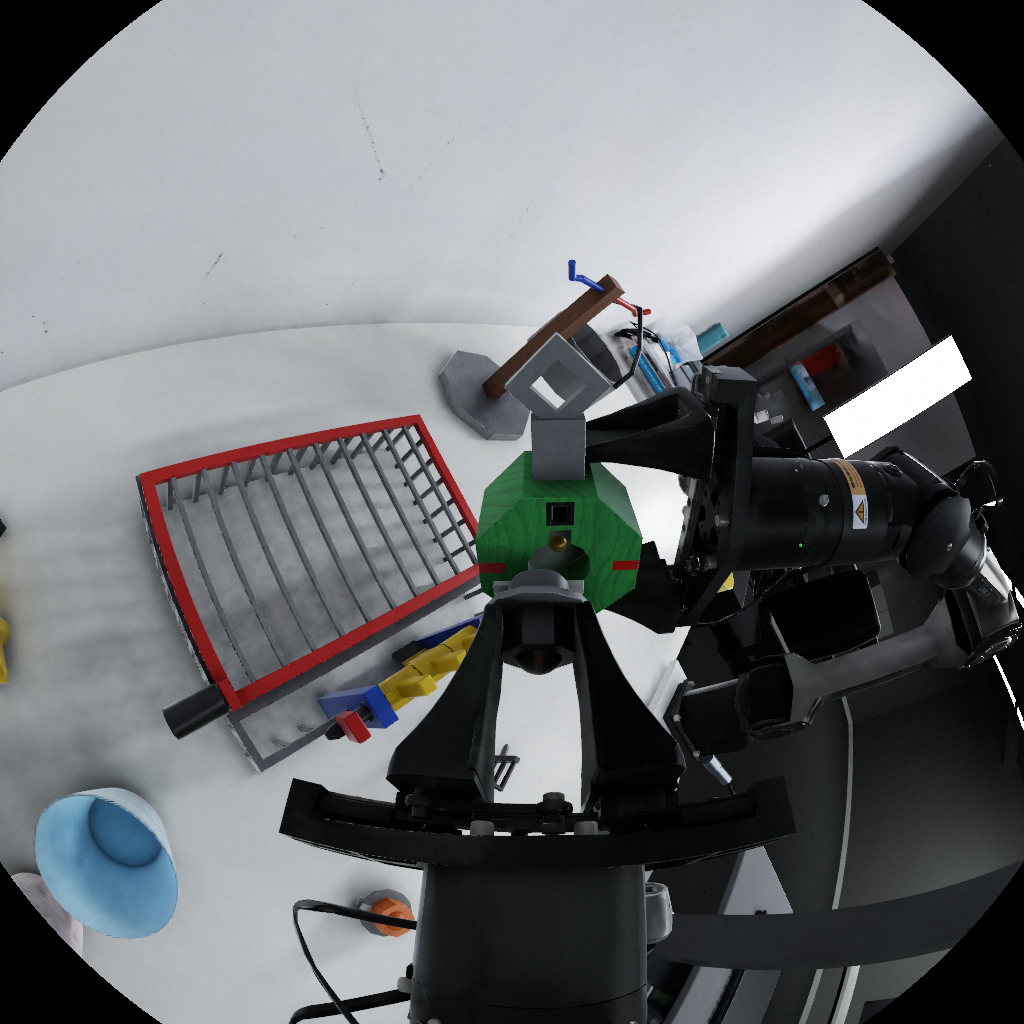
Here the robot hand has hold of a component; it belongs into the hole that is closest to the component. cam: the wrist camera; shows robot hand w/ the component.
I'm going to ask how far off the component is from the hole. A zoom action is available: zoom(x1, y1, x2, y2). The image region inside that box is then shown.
zoom(430, 490, 640, 700)
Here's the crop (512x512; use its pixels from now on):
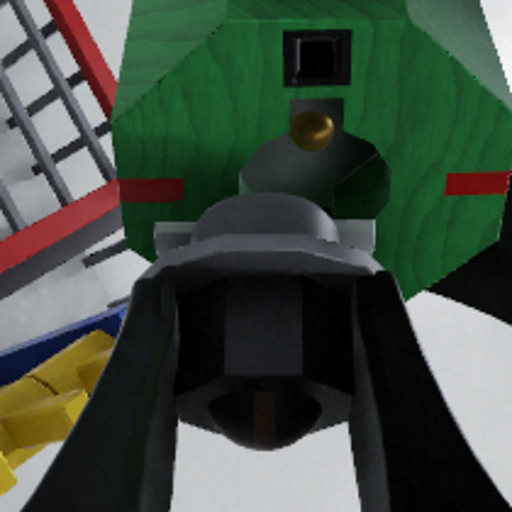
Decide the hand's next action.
Tilt the component's back end 15° toward the camera, pivoting on its leading end. Move the component 9 mm right and 2 mm toward the camera. Then slide it straight in.
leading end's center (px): (264, 226)
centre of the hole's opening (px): (315, 186)
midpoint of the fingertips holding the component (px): (262, 318)
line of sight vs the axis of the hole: 42°
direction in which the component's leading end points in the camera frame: [0.03, -0.76, 0.65]
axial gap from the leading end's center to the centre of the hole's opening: 7 mm
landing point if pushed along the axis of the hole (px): (264, 197)
